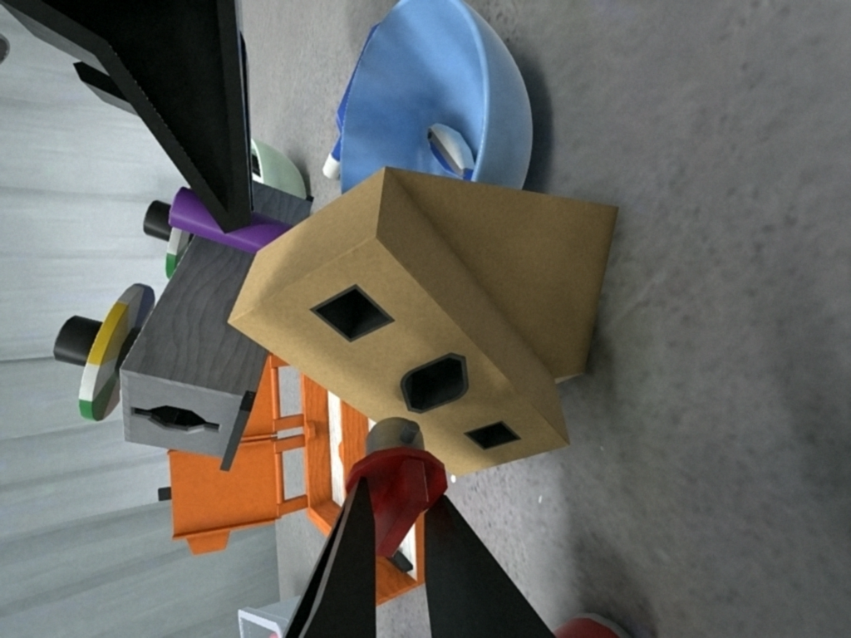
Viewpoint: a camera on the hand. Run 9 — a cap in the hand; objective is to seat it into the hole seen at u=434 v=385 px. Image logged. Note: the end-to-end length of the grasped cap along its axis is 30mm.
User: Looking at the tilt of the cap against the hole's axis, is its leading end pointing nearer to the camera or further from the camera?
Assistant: further

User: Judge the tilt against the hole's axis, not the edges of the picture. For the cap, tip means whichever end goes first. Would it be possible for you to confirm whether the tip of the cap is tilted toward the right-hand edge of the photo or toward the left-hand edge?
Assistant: It is tilted toward the left-hand edge.

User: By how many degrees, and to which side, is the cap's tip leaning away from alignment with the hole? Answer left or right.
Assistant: 6 degrees, left

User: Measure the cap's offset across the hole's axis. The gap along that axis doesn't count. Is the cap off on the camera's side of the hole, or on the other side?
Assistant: the other side

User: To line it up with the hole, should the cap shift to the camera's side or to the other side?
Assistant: the camera's side

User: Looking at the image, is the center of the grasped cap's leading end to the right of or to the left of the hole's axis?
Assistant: left

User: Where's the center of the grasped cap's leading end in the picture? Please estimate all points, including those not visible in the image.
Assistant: (393, 433)

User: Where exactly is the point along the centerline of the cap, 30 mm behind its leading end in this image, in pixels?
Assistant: (400, 529)

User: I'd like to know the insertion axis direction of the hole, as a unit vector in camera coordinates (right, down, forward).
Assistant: [0.00, -0.73, 0.69]

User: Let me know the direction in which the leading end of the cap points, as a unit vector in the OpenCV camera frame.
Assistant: [-0.11, -0.55, 0.83]

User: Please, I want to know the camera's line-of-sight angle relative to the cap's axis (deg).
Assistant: 48°

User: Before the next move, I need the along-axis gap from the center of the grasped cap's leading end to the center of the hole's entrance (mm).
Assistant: 12.5 mm

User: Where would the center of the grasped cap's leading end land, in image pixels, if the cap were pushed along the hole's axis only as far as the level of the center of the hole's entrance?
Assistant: (396, 397)

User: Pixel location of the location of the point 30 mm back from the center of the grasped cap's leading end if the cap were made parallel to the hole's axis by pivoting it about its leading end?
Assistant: (387, 542)

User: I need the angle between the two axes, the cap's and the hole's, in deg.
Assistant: 15°
